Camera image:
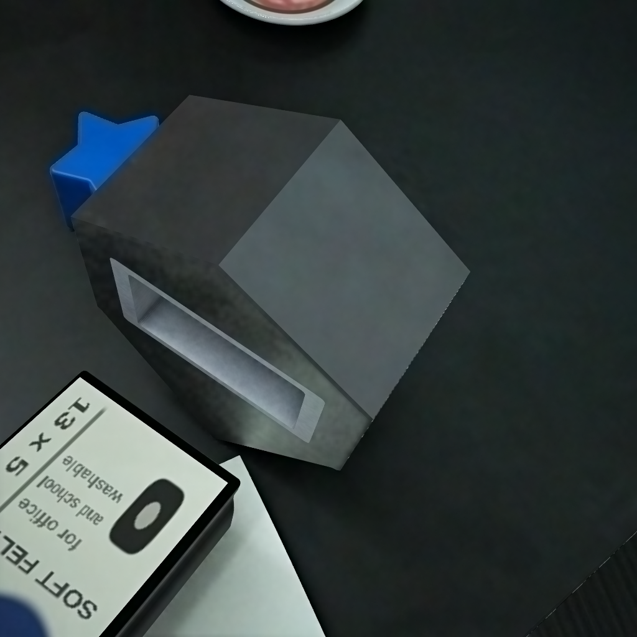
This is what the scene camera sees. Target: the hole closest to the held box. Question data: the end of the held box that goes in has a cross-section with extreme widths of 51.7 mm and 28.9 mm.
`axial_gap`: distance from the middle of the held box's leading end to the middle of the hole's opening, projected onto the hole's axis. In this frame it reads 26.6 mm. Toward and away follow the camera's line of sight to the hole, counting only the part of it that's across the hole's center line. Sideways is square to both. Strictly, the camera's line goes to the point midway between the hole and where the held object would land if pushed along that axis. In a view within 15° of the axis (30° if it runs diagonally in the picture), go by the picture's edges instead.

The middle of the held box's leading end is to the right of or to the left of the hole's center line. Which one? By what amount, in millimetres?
3.8 mm right
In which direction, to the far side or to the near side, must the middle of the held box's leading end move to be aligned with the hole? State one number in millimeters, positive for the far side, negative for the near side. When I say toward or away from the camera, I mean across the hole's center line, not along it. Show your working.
Leading end at (160, 447), hole at (214, 355)
Gap along the axis ≈ 26.6 mm
Pushed straight in, it lands at (219, 371)
Its miss has a component of 9.8 px to the far side
Scale that way ≈ 1.06 px/mm
Offset = 9.8 / 1.06 = 9.2 mm
Final answer: -9.2
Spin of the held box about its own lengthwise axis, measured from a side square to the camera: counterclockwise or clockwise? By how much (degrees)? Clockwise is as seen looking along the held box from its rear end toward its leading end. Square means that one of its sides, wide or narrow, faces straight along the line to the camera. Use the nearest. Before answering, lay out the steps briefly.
Across its leading end, its midline runs from (87, 394) to (237, 503)
Square to the camera, that would run from (89, 381) to (231, 512)
So it's rolled about 17° counterclockwise
Final answer: 17 deg counterclockwise
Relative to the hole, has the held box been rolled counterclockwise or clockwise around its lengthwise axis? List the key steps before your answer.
Across its leading end, its midline runs from (87, 394) to (237, 503)
Matched to the hole, that would run from (87, 390) to (236, 506)
So it's rolled about 4° counterclockwise
Final answer: Counterclockwise
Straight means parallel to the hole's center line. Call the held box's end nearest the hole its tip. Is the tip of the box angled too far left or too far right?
Too far right
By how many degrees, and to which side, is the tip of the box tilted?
5° to the right
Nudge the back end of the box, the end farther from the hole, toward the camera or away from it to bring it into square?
Away from it
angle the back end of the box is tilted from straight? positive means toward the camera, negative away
+11°
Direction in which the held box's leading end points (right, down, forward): [0.55, -0.61, 0.58]
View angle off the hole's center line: 73 deg
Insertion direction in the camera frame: [0.55, -0.74, 0.40]
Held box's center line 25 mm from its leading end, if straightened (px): (99, 526)
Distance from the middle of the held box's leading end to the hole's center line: 10.0 mm
